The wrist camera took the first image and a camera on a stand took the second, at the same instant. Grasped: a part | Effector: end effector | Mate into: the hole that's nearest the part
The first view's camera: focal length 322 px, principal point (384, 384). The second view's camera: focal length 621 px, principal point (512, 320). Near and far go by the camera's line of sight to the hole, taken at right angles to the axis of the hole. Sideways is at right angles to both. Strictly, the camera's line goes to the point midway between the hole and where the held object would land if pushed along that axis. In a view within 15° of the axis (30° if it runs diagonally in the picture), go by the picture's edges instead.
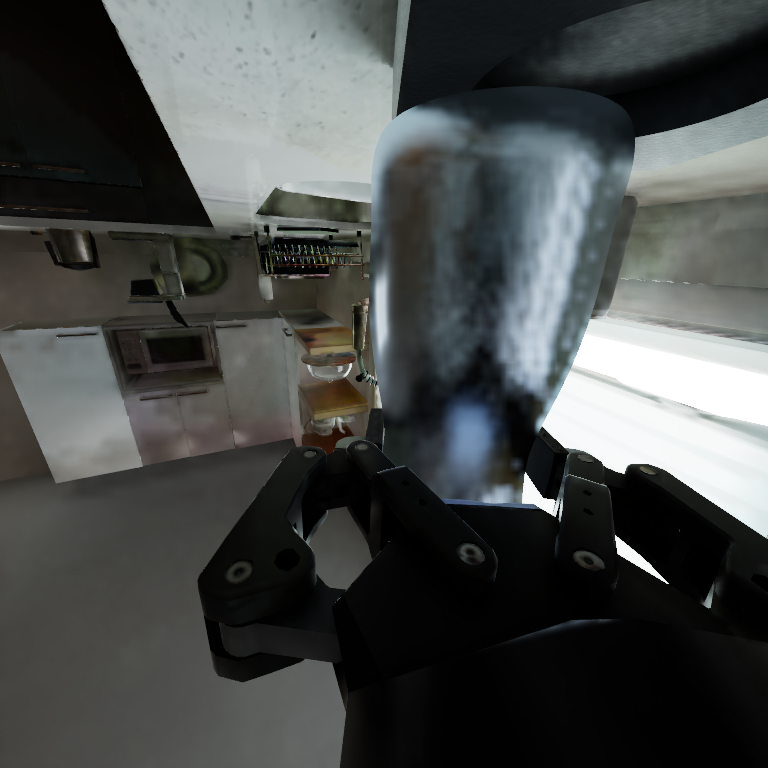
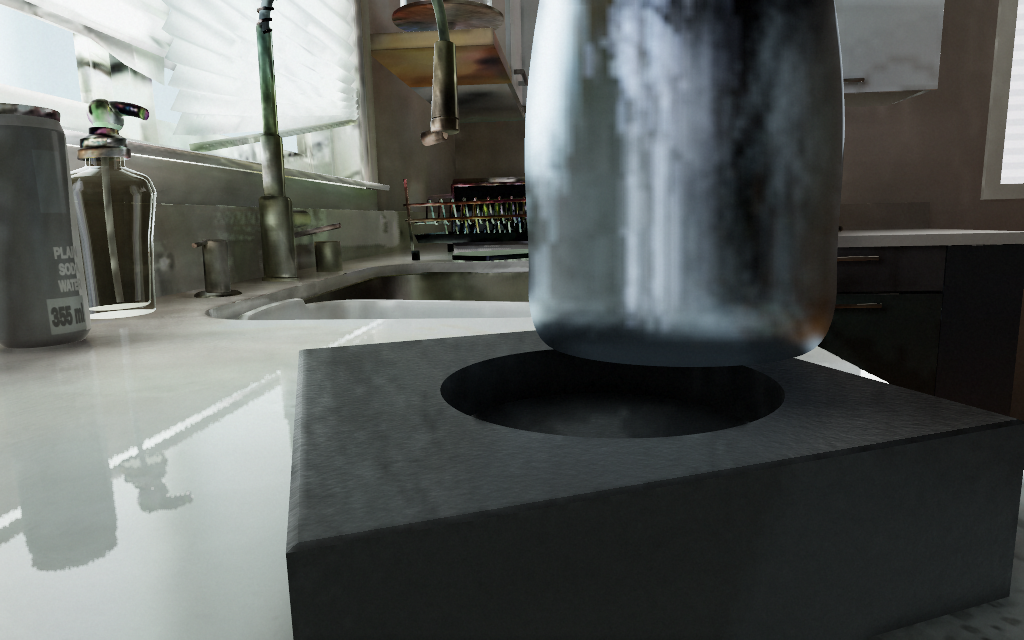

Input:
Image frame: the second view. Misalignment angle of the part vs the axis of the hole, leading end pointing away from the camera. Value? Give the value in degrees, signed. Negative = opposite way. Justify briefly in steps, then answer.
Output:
If it were straight, the part would be seen about 79° from end-on
It's seen about 80° from end-on
Its rear end leans 80 - 79 = 1° away from the camera, so its leading end points toward the camera
Answer: -1

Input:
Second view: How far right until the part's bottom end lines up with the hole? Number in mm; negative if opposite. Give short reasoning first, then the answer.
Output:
Leading end at (672, 341), hole at (605, 381)
Gap along the axis ≈ 5.1 mm
Pushed straight in, it lands at (672, 359)
Its miss has a component of 66.6 px right
Scale that way ≈ 3.76 px/mm
Offset = 66.6 / 3.76 = 17.7 mm
Answer: -17.7

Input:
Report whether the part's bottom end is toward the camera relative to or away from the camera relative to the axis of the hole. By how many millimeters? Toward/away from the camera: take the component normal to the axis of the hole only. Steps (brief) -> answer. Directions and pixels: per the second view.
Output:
The second view: leading end at (672, 341), hole at (605, 381)
The first view: leading end at (495, 134), hole at (613, 98)
Let g be the gap along the axis, d the offset away from the second view's camera, and s the offset to the right in the second view
s ≈ 17.7 mm
In the second view it looks 11.5 mm out along the axis: 0.97 g + 0.26 d - 0.01 s = 11.5
In the first view it looks -32.1 mm across the axis (right is positive): -0.86 d - 0.5 s = -32.1
Solving: g = 4.8 mm, d = 27.0 mm
Answer: away, 27.0 mm

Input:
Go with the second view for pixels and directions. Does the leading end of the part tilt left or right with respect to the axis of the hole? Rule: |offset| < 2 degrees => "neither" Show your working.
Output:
Leading end at (672, 341)
50 mm back along its center line: (674, 164)
If it were straight, that would be at (675, 163)
The difference has a component of 1.3 px left
At about 3.74 px/mm, that's 1.3 / 3.74 = 0.3 mm
Its rear end leans asin(0.3 / 50) = 0° that way
Answer: neither
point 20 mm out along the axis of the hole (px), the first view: (594, 179)
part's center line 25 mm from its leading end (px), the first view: (483, 217)
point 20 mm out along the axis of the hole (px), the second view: (605, 302)
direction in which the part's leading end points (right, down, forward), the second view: [0.03, 0.99, 0.13]
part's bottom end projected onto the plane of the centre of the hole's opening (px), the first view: (497, 115)

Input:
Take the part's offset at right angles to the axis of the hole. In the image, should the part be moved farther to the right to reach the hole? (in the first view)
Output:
Yes
